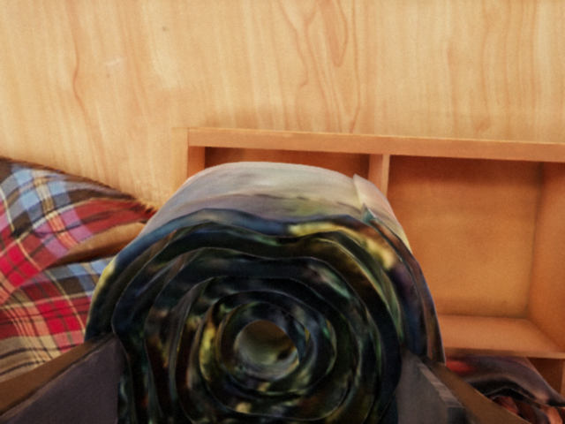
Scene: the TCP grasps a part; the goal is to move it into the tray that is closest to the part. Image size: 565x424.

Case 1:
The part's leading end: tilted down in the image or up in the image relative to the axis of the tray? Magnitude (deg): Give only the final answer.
8° up

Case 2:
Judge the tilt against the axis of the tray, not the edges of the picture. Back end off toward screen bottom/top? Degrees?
Toward screen bottom, 8°

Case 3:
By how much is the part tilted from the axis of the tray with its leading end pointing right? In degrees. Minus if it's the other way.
2

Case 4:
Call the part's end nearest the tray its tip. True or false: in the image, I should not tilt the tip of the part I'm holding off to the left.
False

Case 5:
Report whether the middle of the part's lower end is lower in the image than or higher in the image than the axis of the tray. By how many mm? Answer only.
0.2 mm higher

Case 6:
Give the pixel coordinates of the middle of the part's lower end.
[278, 278]

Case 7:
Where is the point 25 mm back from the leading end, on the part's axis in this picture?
[273, 311]

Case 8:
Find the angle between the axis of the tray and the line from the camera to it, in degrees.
12

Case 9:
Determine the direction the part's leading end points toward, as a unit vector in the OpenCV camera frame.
[0.05, -0.28, 0.96]

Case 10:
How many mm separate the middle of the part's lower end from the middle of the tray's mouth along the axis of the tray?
Unclear from nearly end-on: about 32 to 58 mm. A side view would settle it.

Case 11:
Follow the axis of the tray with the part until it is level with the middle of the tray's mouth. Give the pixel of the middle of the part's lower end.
[282, 245]

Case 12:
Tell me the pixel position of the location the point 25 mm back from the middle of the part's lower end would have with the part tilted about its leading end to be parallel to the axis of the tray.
[275, 301]
